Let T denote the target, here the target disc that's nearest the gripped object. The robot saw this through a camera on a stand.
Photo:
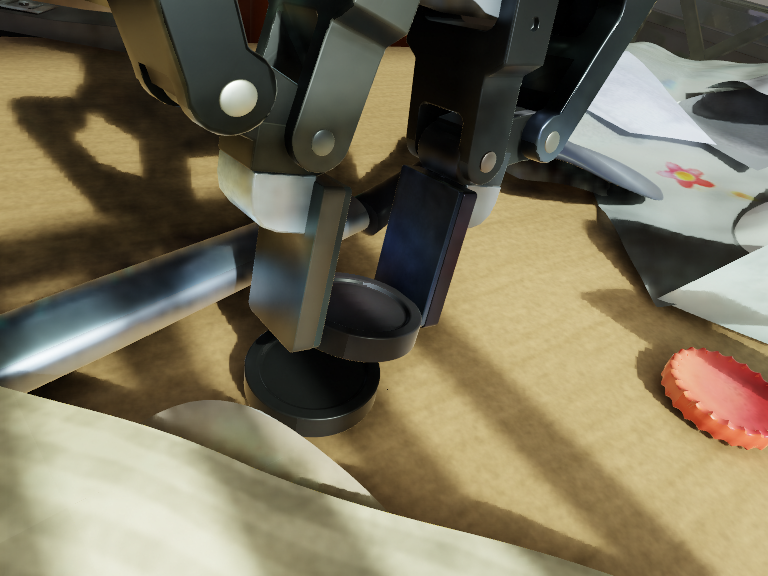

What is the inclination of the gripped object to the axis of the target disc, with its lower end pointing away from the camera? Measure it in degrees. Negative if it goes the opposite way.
-13
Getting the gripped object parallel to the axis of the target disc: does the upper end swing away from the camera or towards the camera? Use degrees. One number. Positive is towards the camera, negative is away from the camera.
13
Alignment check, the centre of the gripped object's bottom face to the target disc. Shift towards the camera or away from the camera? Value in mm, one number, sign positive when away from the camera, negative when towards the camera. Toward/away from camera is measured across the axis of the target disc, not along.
-9
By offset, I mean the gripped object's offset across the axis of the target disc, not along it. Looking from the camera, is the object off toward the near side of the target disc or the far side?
Far side
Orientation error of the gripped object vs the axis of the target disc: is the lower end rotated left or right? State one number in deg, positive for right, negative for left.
-4
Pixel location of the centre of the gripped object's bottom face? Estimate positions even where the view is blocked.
(351, 325)
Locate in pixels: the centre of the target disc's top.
(314, 364)
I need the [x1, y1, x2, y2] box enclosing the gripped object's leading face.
[287, 293, 414, 363]
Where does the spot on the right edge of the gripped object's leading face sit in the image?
(414, 338)
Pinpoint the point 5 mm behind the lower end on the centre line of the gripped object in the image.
(356, 307)
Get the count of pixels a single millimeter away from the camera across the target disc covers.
3.1
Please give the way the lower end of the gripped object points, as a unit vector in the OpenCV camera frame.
[-0.24, 0.88, 0.41]
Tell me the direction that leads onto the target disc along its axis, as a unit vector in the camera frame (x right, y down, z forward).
[-0.17, 0.78, 0.61]
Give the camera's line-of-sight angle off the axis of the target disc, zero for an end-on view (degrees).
43 deg
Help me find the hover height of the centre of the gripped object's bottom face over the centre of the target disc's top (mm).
6 mm
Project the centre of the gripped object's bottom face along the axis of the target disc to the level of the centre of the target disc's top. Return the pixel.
(348, 341)
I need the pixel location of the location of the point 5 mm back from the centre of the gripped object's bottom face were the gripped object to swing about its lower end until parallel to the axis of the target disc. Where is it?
(354, 309)
